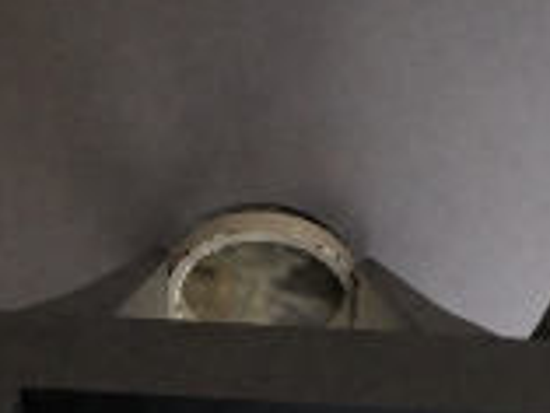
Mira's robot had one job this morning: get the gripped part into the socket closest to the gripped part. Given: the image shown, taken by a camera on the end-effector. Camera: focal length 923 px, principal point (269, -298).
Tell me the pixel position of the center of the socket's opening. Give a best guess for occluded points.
(261, 281)

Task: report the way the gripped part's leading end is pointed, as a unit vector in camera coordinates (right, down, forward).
[0.04, -0.33, 0.94]

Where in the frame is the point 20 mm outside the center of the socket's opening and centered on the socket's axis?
(254, 408)

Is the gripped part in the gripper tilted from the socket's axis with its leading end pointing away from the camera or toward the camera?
toward

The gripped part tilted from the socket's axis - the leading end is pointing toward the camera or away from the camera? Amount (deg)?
toward, 4°

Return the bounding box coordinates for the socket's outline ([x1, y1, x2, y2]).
[165, 202, 357, 356]

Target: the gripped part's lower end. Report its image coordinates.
(263, 285)

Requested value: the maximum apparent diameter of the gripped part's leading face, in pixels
196 px

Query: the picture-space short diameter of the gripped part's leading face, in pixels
144 px

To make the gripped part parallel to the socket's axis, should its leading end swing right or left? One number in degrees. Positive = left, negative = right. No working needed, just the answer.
0

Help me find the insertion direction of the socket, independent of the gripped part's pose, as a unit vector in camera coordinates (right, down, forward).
[0.04, -0.26, 0.96]

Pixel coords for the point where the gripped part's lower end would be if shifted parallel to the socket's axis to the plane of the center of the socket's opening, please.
(263, 273)

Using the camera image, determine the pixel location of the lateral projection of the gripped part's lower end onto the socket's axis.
(260, 294)

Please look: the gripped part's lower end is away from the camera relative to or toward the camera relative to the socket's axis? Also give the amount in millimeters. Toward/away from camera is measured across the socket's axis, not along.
toward, 1.8 mm

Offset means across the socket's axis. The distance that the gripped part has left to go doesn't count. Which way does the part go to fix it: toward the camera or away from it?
Away from the camera, 1.8 mm.
